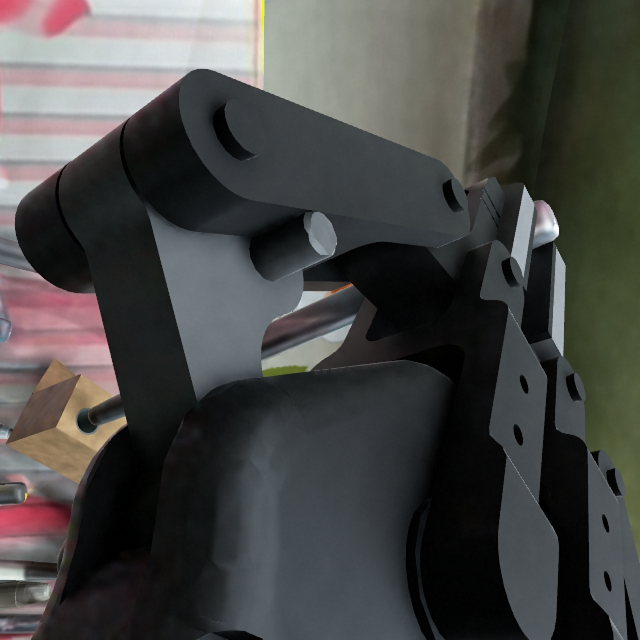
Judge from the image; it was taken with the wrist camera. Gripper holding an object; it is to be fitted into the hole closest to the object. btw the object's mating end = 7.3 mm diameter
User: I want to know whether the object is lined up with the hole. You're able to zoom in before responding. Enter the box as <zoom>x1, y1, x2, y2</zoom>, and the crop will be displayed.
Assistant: <zoom>30, 370, 130, 470</zoom>
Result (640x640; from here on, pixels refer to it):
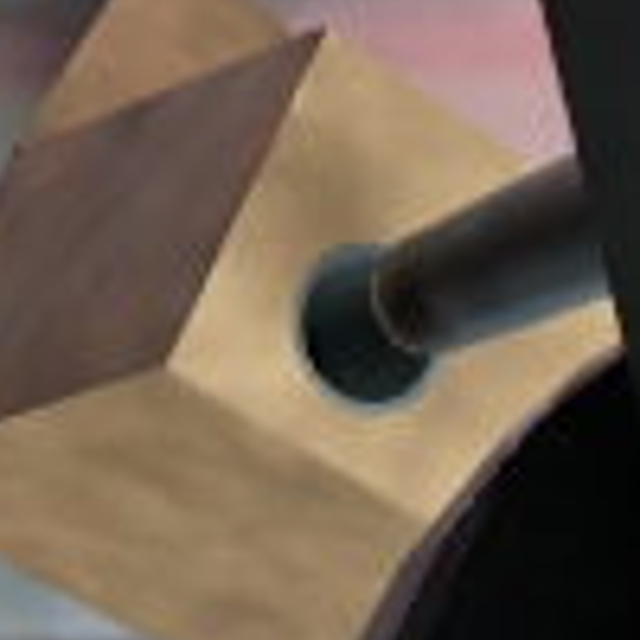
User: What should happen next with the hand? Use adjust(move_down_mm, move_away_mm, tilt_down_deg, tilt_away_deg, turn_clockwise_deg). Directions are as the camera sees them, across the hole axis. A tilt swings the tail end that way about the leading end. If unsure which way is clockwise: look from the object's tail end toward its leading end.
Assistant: adjust(0.5, 0.9, 3, -6, 0)
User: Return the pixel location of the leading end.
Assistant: (414, 302)
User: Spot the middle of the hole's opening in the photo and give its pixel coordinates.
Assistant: (369, 327)
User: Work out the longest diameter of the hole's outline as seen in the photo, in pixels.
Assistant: 150 px
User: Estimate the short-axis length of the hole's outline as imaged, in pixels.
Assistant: 131 px
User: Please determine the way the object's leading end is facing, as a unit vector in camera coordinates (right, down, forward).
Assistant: [-0.81, 0.35, 0.47]
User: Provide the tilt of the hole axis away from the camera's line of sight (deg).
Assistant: 35°
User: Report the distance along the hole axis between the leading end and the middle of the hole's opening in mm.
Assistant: 5.6 mm
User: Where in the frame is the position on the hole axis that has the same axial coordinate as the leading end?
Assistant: (432, 307)
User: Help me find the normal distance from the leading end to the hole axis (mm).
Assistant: 1.1 mm
